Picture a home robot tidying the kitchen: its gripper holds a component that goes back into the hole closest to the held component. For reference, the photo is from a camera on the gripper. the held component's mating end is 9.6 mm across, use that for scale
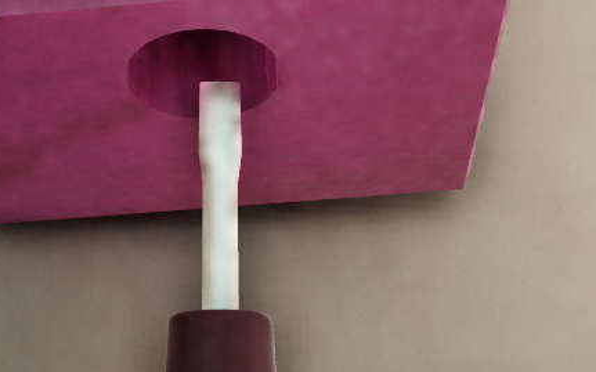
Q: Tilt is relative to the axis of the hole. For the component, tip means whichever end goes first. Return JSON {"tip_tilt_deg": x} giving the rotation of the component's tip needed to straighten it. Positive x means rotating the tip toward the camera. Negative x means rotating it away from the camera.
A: {"tip_tilt_deg": -12}
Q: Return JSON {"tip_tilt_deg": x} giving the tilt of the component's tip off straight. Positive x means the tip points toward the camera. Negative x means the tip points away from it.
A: {"tip_tilt_deg": 12}
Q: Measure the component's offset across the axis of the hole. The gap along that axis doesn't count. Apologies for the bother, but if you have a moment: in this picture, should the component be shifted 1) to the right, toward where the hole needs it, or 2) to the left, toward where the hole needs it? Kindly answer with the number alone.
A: 2
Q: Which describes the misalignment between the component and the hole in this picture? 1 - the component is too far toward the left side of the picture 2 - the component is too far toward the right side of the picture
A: 2
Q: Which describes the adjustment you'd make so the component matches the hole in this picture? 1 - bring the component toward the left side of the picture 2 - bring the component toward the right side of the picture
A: 1
